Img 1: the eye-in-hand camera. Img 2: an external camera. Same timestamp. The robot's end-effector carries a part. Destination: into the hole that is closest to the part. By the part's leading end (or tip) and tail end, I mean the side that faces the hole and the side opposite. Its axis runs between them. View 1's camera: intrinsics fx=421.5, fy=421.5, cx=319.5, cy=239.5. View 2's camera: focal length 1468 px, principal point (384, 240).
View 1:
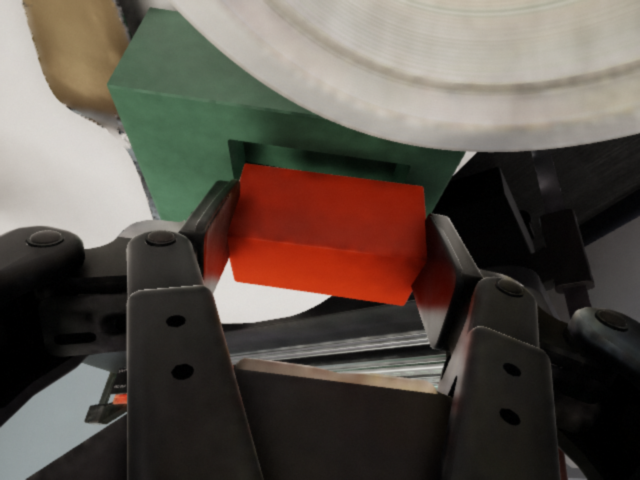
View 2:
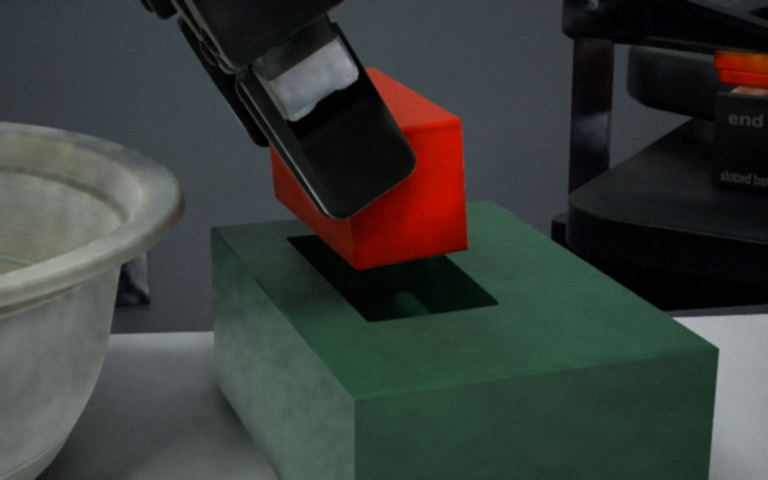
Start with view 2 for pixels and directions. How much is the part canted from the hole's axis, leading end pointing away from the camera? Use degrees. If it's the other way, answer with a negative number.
2
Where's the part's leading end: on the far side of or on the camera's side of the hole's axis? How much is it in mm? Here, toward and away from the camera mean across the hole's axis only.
4.4 mm to the far side
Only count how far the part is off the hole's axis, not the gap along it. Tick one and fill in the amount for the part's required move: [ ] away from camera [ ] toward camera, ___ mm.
Toward camera, 4.4 mm
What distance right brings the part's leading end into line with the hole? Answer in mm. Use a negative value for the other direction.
4.6
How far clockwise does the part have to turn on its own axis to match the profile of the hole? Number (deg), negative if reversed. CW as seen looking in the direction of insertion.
1
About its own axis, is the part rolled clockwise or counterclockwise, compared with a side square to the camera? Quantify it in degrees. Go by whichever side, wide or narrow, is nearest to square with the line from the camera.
20° counterclockwise
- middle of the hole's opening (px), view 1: (315, 183)
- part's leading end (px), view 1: (330, 202)
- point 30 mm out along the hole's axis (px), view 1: (305, 255)
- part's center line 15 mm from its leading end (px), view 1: (325, 237)
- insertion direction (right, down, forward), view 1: [0.10, -0.85, 0.52]
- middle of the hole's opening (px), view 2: (391, 269)
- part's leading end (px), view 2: (371, 223)
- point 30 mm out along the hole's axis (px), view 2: (392, 141)
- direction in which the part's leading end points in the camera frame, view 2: [0.05, 0.94, 0.33]
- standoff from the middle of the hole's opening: 9.5 mm
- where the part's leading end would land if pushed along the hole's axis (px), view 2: (371, 262)
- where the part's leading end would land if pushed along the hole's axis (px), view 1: (332, 180)
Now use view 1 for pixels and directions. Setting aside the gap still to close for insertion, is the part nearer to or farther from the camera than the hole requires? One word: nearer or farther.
nearer
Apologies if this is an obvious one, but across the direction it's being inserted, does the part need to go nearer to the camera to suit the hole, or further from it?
further
